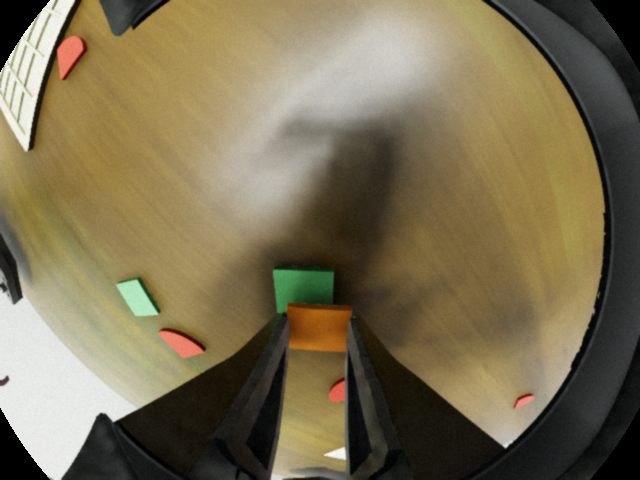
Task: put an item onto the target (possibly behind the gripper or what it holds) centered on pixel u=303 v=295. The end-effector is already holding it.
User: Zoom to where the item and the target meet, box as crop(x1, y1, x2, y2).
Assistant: crop(230, 220, 410, 400)
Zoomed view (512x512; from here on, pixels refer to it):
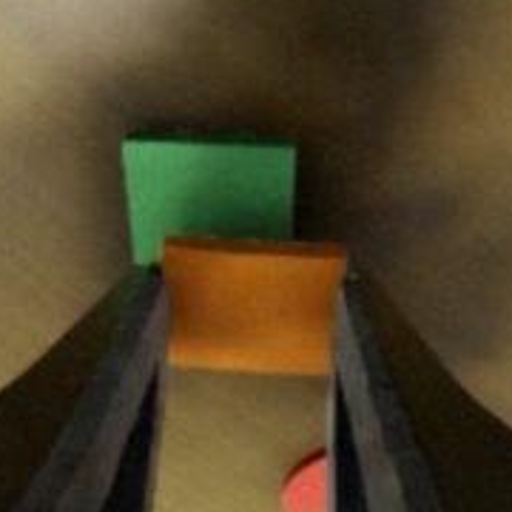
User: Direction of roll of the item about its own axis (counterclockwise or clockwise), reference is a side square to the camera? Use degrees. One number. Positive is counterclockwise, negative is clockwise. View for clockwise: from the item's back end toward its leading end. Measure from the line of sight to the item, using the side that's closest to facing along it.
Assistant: 1.8
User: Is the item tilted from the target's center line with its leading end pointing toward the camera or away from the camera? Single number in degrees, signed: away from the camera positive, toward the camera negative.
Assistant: -1.1
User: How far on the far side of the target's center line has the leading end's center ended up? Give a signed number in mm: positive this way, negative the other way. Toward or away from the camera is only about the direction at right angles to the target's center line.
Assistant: 7.9
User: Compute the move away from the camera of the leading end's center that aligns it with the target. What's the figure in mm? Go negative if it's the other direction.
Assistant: -7.9
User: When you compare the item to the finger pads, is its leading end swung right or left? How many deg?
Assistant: Can't tell exactly from this view: probably between 3.0° left and 26.0° right. I'd look again from closer, or from another side.
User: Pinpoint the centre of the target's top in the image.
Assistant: [209, 214]
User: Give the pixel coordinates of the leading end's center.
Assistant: [252, 302]
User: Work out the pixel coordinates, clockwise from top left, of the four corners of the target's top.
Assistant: [120, 139], [296, 148], [290, 279], [135, 270]
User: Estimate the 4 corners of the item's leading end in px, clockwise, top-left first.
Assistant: [163, 232], [346, 244], [328, 359], [171, 349]
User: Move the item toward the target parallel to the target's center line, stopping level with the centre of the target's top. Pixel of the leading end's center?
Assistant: [256, 261]
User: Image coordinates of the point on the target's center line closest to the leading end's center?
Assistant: [201, 254]
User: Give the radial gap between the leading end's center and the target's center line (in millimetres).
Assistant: 11.3
